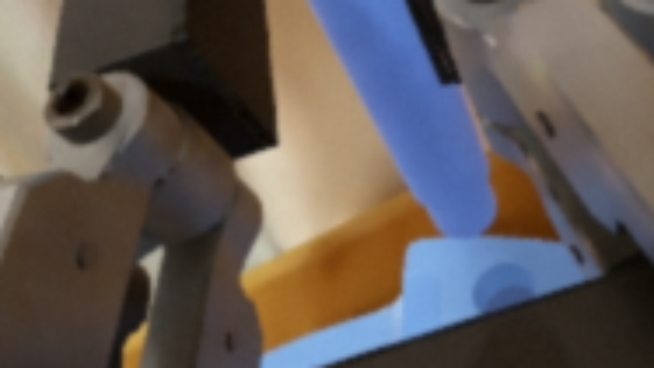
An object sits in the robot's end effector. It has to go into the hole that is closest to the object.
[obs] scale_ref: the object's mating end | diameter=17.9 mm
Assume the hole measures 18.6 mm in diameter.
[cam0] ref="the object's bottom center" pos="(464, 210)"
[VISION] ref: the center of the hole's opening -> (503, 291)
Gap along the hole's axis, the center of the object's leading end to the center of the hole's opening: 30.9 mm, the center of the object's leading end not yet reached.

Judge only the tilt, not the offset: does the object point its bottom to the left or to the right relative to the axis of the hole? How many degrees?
0°
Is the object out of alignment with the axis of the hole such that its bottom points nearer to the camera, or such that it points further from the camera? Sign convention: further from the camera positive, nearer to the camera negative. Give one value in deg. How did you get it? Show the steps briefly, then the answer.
If it were straight, the object would be seen about 42° from end-on
It's seen about 29° from end-on
Its back end leans 42 - 29 = 13° nearer to the camera, so its bottom points further from the camera
=> 13
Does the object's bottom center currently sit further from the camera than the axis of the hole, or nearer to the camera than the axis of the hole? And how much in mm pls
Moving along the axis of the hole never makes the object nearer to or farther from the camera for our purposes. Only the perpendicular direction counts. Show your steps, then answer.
Bottom at (464, 210), hole at (503, 291)
Gap along the axis ≈ 30.9 mm
Pushed straight in, it lands at (494, 274)
Its miss has a component of 18.9 px further from the camera
Scale that way ≈ 2.93 px/mm
Offset = 18.9 / 2.93 = 6.5 mm
=> further, 6.5 mm
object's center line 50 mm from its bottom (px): (418, 106)
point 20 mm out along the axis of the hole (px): (485, 250)
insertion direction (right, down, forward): [0.32, 0.76, 0.56]
